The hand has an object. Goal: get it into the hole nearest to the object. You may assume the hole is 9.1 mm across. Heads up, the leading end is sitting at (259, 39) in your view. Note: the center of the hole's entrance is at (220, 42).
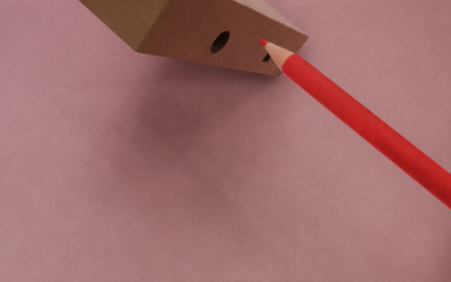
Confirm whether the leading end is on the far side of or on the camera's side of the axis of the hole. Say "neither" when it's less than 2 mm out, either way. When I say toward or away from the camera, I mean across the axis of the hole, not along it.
neither

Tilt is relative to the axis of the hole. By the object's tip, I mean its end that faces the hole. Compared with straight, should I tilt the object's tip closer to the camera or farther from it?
Closer to the camera.

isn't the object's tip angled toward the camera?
no
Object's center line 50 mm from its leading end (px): (382, 137)
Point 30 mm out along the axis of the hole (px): (287, 99)
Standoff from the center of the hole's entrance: 10 mm
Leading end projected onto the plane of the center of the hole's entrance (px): (238, 21)
